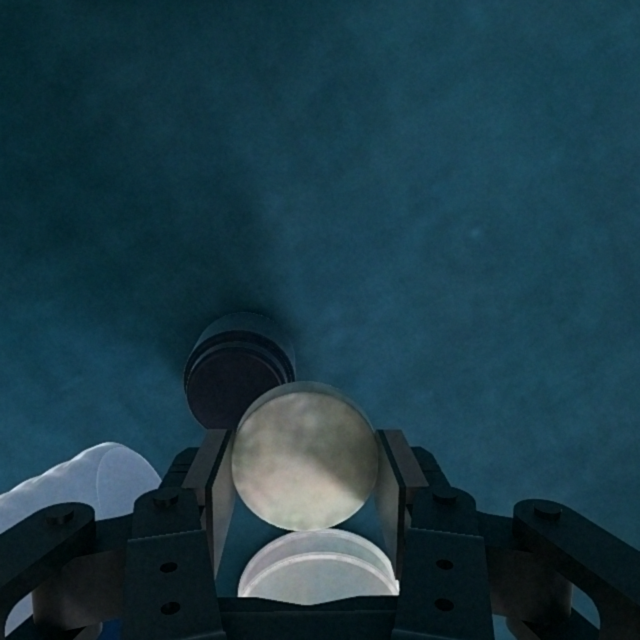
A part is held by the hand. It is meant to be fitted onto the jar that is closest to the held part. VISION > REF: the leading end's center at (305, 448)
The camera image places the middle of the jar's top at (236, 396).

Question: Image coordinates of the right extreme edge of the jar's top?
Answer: (286, 401)
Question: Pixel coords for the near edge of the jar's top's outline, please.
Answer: (240, 349)
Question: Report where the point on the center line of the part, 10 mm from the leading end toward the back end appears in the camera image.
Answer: (305, 463)
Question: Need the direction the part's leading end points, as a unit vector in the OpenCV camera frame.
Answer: [-0.03, -0.18, 0.98]
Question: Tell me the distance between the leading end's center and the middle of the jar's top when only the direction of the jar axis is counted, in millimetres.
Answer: 34.6 mm
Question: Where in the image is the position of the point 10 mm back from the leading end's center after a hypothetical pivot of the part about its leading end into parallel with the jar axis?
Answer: (305, 467)
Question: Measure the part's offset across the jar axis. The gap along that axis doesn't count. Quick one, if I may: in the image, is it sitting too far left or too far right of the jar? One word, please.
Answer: right
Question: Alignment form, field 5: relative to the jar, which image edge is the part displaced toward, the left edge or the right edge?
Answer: Right edge
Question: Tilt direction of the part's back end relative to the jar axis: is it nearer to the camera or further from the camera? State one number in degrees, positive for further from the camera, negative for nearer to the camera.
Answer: -7.2
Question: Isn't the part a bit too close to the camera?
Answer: Yes
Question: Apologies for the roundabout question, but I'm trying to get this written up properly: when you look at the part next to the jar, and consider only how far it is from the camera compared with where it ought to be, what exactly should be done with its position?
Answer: Move it farther from the camera
